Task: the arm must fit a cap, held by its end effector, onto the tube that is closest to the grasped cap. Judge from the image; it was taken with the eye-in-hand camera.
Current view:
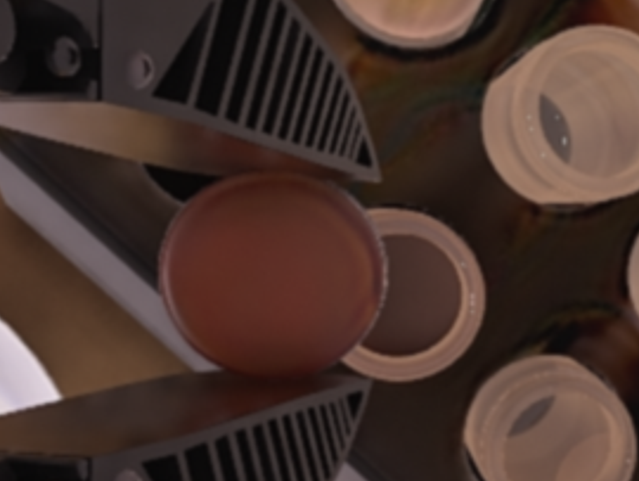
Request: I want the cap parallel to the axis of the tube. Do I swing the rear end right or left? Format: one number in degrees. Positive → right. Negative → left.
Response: 1
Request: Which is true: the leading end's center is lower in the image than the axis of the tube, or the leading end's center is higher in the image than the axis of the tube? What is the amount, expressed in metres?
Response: 0.0052 m higher
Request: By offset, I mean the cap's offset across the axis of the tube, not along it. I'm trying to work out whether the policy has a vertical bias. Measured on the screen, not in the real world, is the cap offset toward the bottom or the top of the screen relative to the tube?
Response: Top
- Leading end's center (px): (281,271)
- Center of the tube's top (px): (401,300)
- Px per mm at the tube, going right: 6.5
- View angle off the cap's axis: 4 degrees
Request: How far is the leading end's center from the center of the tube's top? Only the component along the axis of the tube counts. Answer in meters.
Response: Can't tell exactly from nearly end-on: about 0.0000 to 0.0120 m. A look from the side would help.
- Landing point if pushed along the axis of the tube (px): (283,269)
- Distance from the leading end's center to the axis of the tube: 0.0184 m
